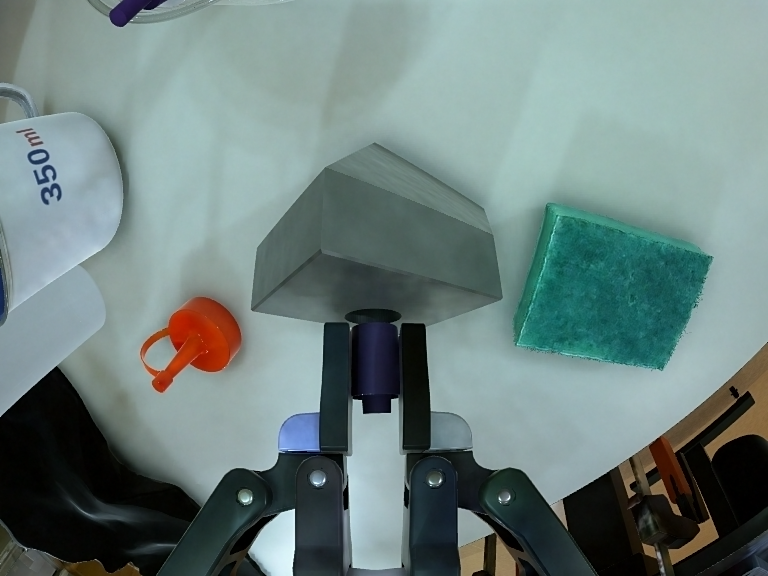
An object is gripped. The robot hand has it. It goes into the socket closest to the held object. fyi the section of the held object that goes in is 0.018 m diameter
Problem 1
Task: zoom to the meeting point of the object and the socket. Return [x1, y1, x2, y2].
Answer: [290, 290, 440, 440]
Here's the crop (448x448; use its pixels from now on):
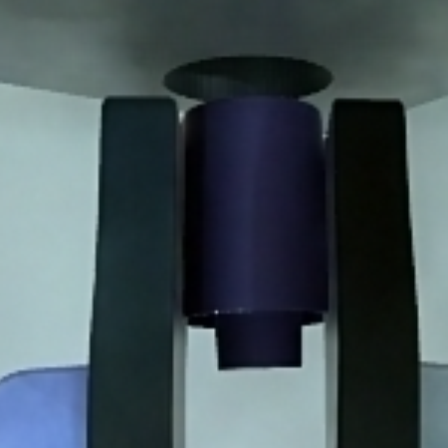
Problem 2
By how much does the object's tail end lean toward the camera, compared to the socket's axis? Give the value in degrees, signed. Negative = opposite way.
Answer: +1
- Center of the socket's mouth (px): (248, 81)
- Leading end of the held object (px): (251, 114)
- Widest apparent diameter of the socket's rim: 170 px
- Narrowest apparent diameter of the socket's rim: 49 px
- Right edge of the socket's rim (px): (333, 79)
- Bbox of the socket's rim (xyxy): [162, 55, 332, 104]
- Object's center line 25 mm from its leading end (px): (259, 340)
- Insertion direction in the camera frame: [-0.03, -0.93, 0.36]
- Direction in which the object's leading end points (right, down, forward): [-0.04, -0.93, 0.37]
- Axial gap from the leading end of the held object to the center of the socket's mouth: 3 mm
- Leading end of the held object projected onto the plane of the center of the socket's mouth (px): (251, 87)
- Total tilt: 1°
